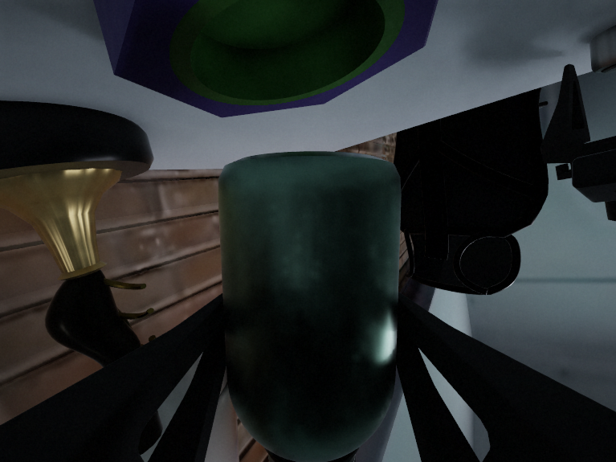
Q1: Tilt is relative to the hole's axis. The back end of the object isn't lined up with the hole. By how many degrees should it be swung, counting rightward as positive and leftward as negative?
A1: +11°
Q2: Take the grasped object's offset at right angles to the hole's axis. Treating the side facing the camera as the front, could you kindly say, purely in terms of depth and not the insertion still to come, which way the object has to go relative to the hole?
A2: Toward the back
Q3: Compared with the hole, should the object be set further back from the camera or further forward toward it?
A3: Further back
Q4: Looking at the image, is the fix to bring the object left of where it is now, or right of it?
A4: The fix is to bring it right.
